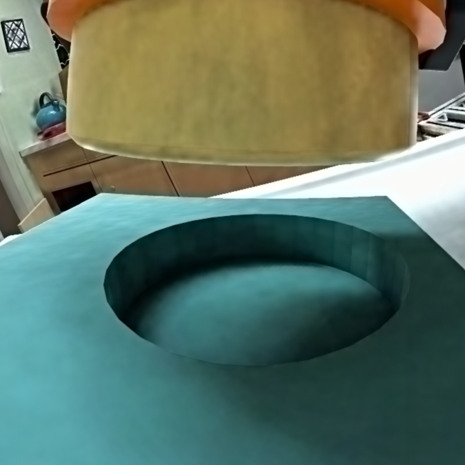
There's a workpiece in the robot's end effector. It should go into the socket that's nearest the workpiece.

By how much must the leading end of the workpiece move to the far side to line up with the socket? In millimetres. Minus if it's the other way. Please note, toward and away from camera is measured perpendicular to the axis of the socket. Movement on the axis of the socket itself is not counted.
4.5

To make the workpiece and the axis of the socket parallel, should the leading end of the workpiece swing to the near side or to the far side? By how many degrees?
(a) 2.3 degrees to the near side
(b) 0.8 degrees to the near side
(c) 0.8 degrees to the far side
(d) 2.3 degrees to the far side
d

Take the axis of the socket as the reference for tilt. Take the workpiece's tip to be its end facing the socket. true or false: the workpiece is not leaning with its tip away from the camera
true

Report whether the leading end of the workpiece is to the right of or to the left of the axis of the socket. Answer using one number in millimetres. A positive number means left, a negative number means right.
2.5

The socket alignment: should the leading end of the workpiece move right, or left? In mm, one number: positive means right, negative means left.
2.5

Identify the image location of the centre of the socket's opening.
(256, 261)

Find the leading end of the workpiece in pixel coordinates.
(241, 142)

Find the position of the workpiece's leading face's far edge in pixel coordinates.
(242, 134)

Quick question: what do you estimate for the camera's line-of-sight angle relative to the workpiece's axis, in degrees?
85.5

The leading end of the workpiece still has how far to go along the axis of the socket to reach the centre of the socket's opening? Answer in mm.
29.0 mm

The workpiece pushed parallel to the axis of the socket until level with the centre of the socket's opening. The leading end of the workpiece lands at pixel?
(245, 270)

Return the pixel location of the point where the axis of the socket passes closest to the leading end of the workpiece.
(253, 140)

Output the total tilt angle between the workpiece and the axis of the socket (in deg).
3.8

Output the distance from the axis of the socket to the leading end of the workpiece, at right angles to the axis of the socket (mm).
5.1
